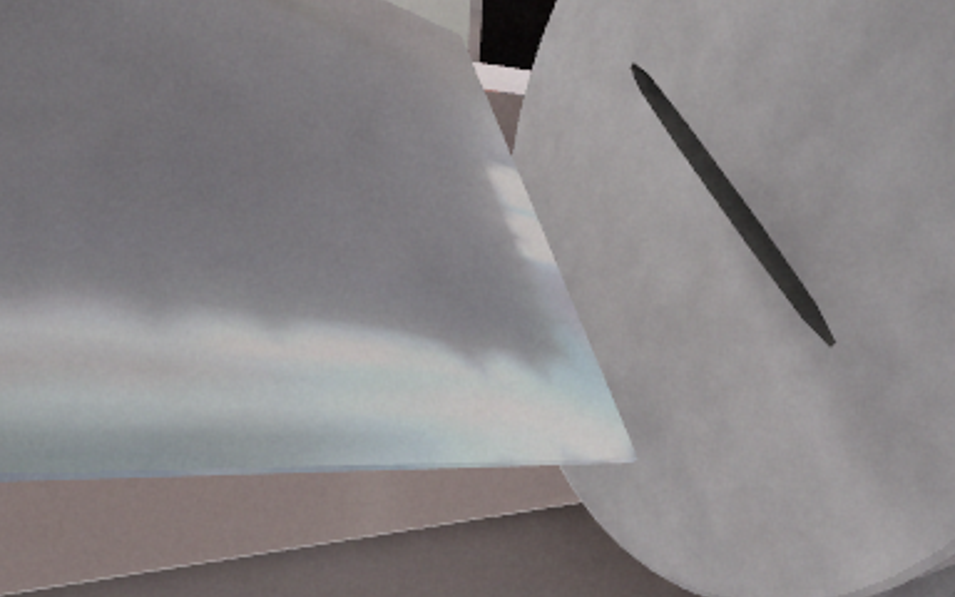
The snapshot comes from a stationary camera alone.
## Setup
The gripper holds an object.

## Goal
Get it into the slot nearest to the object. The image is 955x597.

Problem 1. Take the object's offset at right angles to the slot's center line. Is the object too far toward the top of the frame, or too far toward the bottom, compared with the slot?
Too far toward the bottom
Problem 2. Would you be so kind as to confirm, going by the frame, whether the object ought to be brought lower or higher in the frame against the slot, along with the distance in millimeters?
Higher, 6.7 mm
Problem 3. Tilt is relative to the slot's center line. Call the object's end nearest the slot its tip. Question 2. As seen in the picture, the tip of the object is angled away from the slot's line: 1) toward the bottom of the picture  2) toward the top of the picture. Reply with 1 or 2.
1
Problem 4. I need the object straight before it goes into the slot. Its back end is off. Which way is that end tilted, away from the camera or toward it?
Toward the camera.
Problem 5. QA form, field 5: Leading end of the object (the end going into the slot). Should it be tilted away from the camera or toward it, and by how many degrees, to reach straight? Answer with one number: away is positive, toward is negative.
-4°
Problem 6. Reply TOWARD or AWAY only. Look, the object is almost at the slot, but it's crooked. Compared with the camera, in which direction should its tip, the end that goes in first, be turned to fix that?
TOWARD
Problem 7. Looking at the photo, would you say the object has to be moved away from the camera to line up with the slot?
Yes
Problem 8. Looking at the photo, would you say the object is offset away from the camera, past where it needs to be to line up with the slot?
No
